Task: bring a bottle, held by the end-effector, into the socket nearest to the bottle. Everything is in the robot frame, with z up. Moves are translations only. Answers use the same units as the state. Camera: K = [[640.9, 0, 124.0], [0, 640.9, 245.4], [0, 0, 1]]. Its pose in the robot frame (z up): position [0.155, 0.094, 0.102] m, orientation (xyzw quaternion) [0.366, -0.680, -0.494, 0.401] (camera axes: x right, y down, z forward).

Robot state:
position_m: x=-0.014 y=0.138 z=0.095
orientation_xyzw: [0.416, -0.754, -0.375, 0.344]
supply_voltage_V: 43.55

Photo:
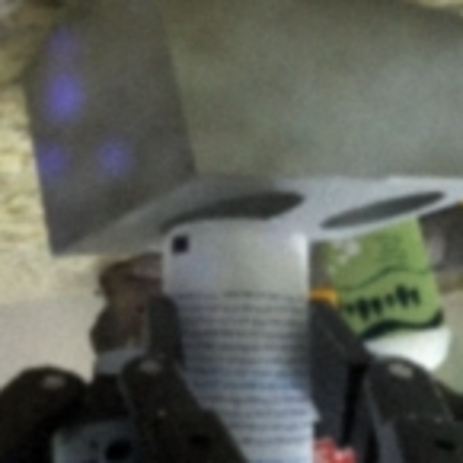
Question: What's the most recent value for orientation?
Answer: [0.416, -0.754, -0.375, 0.344]
